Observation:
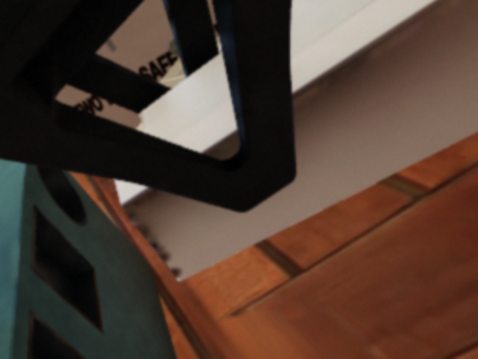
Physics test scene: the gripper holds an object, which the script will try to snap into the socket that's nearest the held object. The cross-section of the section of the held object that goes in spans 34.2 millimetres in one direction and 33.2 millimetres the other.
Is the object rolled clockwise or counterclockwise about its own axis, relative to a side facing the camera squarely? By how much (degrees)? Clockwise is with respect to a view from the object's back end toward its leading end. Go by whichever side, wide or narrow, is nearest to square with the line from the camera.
counterclockwise, 34°
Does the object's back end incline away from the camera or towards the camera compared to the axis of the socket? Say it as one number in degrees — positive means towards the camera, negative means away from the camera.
0
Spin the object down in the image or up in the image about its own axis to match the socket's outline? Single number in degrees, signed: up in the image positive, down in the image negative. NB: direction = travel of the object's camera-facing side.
0
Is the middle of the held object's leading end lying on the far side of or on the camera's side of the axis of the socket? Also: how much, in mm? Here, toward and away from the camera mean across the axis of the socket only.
camera's side, 1.1 mm
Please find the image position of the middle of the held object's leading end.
(140, 218)
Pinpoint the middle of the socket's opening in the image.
(67, 267)
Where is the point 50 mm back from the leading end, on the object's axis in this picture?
(311, 116)
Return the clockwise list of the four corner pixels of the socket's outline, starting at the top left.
(36, 209), (92, 266), (100, 330), (34, 269)
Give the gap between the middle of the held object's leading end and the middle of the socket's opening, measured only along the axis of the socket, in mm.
30.3 mm
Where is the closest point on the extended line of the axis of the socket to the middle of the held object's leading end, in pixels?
(144, 221)
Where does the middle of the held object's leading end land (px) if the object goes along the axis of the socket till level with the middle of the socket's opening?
(64, 264)
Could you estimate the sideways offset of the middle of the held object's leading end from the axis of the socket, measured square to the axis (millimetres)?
1.9 mm
